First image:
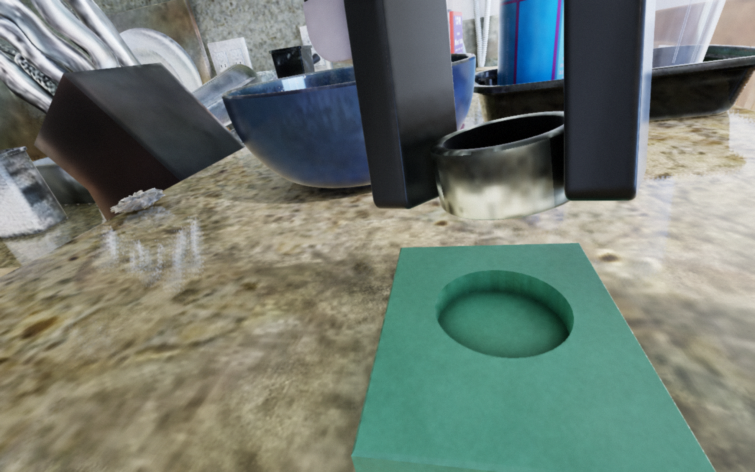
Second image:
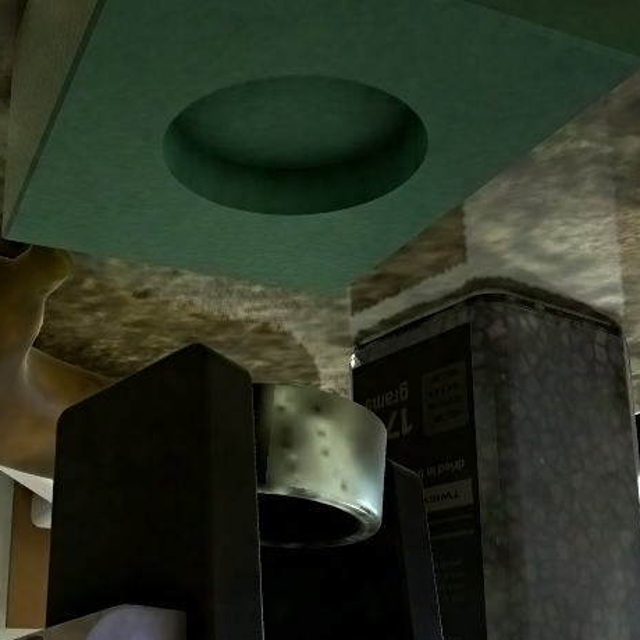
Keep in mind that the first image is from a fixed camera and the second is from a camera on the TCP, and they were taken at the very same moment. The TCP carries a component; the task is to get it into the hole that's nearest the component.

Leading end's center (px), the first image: (507, 192)
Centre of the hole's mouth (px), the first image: (500, 307)
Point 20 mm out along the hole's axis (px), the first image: (502, 230)
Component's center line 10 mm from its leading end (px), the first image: (501, 136)
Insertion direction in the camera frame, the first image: [0.14, 0.87, 0.47]
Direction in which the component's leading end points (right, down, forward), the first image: [0.26, 0.89, 0.39]
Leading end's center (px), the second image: (278, 425)
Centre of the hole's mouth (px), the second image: (294, 154)
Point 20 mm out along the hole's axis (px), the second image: (296, 321)
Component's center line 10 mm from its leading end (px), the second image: (269, 511)
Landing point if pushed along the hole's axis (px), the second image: (276, 174)
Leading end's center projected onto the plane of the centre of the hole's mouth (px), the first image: (503, 322)

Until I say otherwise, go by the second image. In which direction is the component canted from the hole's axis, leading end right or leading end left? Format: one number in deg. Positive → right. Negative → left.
6

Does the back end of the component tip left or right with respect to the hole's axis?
Left

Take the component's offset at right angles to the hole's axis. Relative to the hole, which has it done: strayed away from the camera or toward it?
away

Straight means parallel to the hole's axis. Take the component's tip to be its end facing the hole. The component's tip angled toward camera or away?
away
